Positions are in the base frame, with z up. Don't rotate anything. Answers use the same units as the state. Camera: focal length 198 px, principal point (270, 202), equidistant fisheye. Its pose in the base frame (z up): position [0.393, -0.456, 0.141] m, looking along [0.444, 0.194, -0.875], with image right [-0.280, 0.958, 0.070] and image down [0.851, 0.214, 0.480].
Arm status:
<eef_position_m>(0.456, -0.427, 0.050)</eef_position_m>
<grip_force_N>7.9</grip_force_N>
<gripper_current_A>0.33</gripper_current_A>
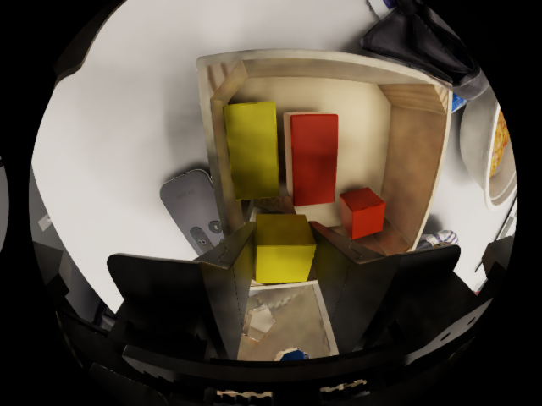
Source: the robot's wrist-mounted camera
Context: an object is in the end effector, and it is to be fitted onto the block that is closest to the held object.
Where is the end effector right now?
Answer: (0.456, -0.427, 0.050)
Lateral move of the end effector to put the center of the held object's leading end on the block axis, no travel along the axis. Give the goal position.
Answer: (0.462, -0.430, 0.050)
